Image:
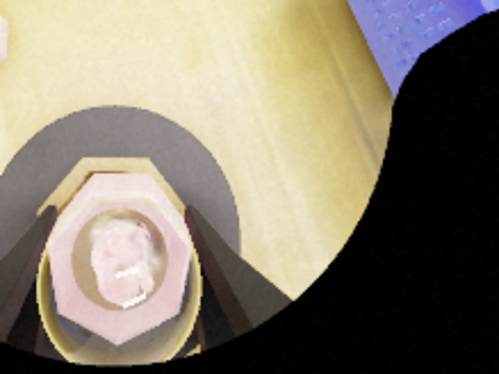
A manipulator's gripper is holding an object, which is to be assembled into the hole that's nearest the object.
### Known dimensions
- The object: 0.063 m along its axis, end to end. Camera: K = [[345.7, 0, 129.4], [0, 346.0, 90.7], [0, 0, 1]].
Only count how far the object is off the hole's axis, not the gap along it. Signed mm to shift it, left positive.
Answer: 2.7 mm
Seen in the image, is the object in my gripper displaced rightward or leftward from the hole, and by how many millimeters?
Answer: Rightward, 2.7 mm
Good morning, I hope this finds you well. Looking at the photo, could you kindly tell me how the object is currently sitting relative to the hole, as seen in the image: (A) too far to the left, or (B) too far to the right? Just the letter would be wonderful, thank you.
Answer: B
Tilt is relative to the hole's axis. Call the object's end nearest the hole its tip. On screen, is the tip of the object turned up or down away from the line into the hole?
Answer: up
